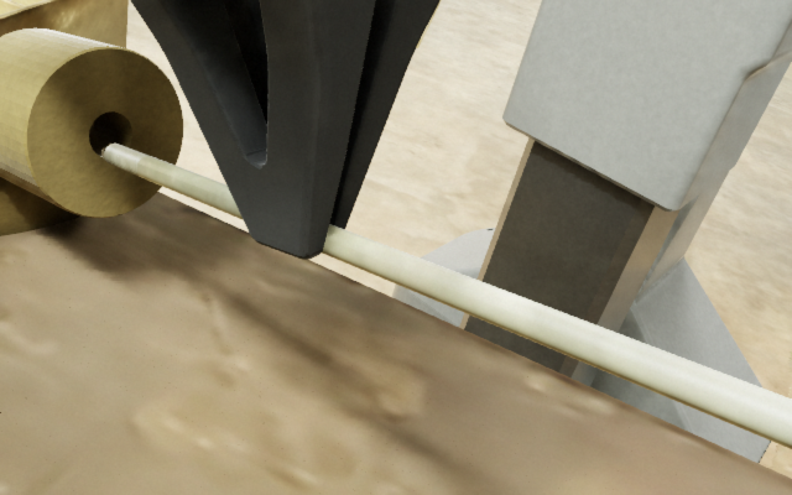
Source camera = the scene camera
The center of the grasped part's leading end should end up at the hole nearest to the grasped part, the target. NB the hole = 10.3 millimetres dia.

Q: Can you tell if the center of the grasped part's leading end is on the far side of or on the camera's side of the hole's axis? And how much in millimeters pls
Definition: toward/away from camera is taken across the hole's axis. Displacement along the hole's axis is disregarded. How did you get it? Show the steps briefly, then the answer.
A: Leading end at [108, 151], hole at [111, 135]
Gap along the axis ≈ 3.9 mm
Pushed straight in, it lands at [98, 147]
Its miss has a component of 7.4 px towards the camera
Scale that way ≈ 4.2 px/mm
Offset = 7.4 / 4.2 = 1.8 mm
Answer: 1.8 mm to the camera's side
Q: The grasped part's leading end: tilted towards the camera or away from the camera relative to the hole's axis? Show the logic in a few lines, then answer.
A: If it were straight, the grasped part would be seen about 32° from end-on
It's seen about 30° from end-on
Its tail end leans 32 - 30 = 2° towards the camera, so its leading end points away from the camera
Answer: Away
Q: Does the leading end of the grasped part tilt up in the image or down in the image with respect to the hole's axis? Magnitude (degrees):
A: 0°
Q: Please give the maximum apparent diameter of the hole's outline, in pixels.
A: 47
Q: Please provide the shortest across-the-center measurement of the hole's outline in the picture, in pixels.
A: 42
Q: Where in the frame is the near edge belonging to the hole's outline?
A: [90, 127]
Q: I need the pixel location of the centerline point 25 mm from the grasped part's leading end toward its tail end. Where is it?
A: [171, 177]
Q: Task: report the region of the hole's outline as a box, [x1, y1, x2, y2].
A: [89, 111, 132, 158]
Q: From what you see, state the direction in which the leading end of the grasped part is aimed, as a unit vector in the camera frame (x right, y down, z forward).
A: [-0.72, -0.27, 0.64]
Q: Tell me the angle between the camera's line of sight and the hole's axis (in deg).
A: 32
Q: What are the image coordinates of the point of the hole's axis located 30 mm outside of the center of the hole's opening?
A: [193, 166]
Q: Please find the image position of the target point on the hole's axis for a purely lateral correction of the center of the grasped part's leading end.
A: [120, 138]
